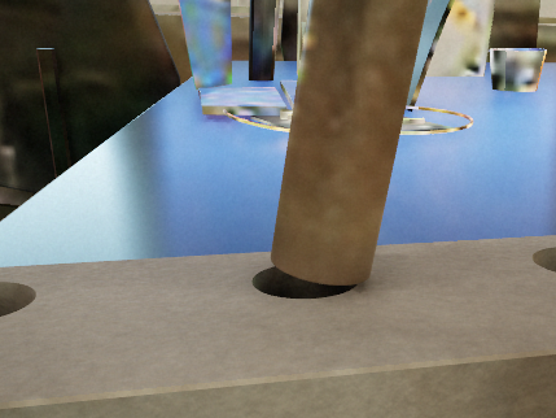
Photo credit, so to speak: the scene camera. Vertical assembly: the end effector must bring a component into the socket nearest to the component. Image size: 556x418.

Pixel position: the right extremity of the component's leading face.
(370, 273)
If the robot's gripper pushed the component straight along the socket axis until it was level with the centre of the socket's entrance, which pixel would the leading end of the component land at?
(320, 278)
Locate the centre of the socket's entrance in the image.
(305, 279)
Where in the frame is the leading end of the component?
(320, 265)
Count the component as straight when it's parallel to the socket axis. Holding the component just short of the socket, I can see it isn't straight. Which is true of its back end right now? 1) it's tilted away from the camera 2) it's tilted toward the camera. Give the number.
2
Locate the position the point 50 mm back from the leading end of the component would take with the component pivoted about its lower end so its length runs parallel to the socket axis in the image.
(317, 16)
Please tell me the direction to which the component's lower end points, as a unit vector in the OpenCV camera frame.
[-0.20, 0.90, 0.39]
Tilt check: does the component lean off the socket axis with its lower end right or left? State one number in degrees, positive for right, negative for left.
-10
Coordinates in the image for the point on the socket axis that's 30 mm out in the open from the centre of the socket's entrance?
(302, 139)
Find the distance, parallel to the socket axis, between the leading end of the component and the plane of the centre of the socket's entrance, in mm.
3 mm
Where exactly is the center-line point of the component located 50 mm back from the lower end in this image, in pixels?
(364, 22)
